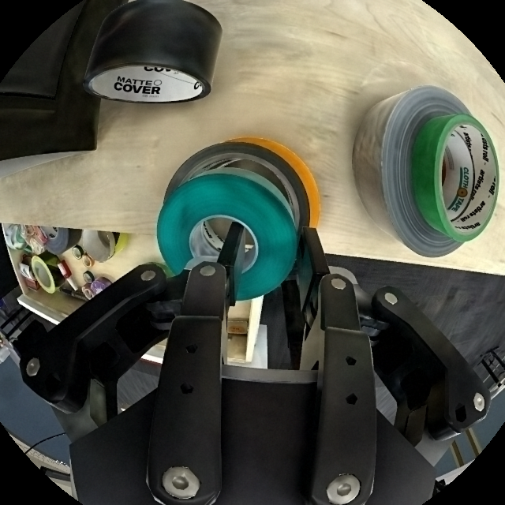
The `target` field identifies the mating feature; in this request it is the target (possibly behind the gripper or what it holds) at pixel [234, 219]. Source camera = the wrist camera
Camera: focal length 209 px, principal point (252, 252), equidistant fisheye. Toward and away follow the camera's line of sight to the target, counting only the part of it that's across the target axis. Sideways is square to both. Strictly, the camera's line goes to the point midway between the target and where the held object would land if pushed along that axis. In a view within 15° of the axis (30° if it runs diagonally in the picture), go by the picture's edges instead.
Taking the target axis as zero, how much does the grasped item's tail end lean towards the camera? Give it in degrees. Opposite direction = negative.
-8

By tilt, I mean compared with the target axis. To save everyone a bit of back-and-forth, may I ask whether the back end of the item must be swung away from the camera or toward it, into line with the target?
Toward

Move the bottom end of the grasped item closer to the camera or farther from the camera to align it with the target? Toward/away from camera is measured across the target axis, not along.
closer

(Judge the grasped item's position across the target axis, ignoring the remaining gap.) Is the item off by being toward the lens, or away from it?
Away from the lens, 3.7 mm.

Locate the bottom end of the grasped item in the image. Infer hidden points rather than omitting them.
(230, 230)

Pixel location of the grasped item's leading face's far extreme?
(208, 274)

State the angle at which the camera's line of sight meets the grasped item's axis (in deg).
28

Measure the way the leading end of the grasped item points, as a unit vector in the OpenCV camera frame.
[0.09, -0.52, 0.85]

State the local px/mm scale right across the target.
1.6

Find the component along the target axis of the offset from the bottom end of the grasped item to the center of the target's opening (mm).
10.8

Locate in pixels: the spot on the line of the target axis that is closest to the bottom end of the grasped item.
(231, 224)

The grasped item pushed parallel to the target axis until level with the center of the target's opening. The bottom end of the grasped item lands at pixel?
(232, 225)
